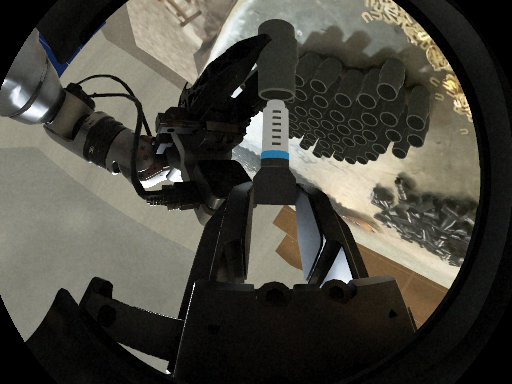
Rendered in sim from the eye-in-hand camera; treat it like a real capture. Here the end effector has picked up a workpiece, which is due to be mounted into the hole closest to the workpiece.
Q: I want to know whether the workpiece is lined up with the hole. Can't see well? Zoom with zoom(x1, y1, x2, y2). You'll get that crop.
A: zoom(220, 80, 350, 210)
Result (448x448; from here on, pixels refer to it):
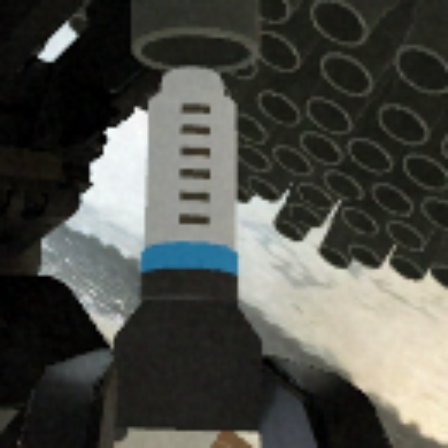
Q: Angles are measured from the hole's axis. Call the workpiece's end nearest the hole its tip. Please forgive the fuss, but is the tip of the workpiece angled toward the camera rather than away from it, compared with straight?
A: No
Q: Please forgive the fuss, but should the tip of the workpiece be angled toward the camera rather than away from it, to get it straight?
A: Yes
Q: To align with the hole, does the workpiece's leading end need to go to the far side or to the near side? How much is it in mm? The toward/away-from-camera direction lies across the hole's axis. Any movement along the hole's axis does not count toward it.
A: Near side, 3.5 mm
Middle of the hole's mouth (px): [195, 54]
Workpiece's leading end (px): [192, 80]
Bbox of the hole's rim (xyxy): [139, 34, 251, 72]
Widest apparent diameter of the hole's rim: 112 px
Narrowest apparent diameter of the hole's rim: 38 px
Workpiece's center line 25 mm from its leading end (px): [190, 220]
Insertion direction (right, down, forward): [0.02, -0.99, -0.15]
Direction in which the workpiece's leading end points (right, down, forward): [0.03, -1.00, -0.01]
